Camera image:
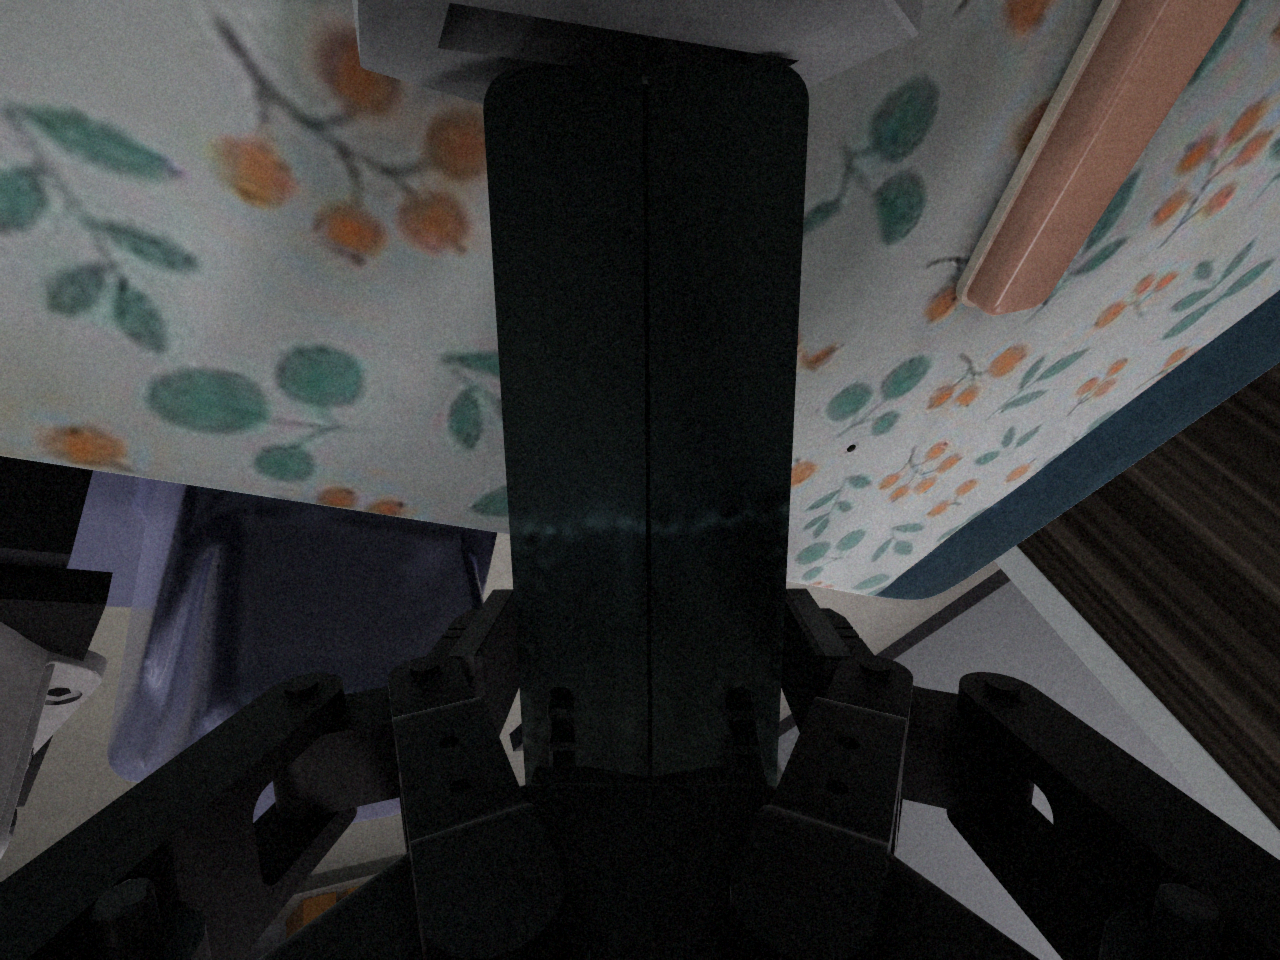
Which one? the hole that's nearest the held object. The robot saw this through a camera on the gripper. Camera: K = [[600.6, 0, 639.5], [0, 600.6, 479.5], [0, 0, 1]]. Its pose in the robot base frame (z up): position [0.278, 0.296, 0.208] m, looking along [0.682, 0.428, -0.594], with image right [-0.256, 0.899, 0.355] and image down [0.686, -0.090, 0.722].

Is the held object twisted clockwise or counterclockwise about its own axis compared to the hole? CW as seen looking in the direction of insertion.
Counterclockwise

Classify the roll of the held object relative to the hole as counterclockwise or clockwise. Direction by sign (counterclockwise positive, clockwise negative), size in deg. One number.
24.5

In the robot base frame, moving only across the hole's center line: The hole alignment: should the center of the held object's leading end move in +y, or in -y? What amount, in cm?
-y, 0.66 cm

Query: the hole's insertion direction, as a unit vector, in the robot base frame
[-0.85, -0.05, -0.52]

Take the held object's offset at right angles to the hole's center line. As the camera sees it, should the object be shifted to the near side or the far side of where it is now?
the near side

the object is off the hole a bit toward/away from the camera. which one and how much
away, 7.0 mm

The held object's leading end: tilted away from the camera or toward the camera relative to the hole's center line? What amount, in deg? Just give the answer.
Away, 4.0 degrees

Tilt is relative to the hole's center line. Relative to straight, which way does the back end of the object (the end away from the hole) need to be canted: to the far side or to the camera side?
Far side

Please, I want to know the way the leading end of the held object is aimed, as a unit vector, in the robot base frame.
[-0.82, -0.02, -0.57]
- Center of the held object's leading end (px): (645, 82)
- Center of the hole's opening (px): (624, 54)
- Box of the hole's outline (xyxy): [437, 2, 799, 90]
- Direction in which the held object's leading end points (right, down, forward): [-0.01, -0.97, -0.23]
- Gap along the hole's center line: 0.26 cm
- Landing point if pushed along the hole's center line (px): (645, 67)
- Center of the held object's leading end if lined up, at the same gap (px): (625, 70)
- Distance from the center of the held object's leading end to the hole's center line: 0.80 cm
